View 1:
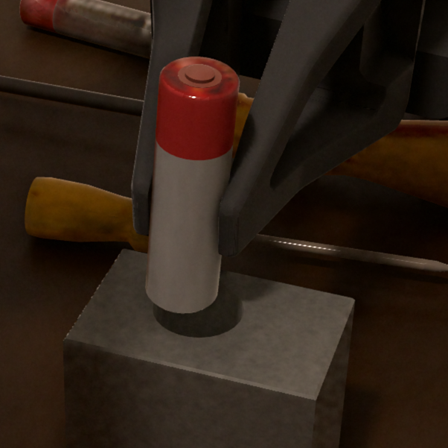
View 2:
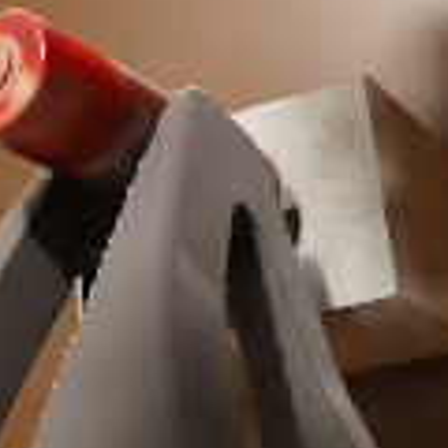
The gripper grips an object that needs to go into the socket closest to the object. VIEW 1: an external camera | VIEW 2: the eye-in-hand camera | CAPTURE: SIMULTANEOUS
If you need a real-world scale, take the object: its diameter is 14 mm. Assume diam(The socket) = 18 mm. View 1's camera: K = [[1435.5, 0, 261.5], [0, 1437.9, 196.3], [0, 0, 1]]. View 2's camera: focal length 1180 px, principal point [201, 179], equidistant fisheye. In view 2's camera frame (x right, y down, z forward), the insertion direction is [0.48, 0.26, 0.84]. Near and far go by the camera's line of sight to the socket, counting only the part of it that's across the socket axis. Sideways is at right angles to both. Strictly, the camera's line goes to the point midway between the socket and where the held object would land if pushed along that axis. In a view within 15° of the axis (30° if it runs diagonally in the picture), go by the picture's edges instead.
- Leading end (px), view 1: [181, 291]
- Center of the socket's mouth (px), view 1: [198, 308]
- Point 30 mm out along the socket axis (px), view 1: [202, 181]
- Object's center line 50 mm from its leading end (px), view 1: [200, 71]
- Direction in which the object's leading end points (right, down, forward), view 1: [-0.10, 0.80, 0.59]
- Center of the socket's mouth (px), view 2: [242, 229]
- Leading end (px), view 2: [238, 195]
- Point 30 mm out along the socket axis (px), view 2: [126, 173]
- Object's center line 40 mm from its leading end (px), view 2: [49, 98]
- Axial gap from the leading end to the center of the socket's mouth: 5.7 mm
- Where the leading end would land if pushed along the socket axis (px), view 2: [256, 205]
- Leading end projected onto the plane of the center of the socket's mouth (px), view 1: [180, 314]

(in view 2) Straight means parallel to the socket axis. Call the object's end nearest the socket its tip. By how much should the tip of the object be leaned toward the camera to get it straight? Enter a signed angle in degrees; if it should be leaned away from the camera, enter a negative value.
-4°

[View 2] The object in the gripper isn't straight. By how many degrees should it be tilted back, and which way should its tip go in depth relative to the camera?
4°, tip away from the camera

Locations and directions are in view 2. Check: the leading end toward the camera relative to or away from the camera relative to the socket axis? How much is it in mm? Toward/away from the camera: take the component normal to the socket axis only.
Toward, 0.3 mm

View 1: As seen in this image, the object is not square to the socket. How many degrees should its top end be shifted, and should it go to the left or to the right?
3 degrees, to the left

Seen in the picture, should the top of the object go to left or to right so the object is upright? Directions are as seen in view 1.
left
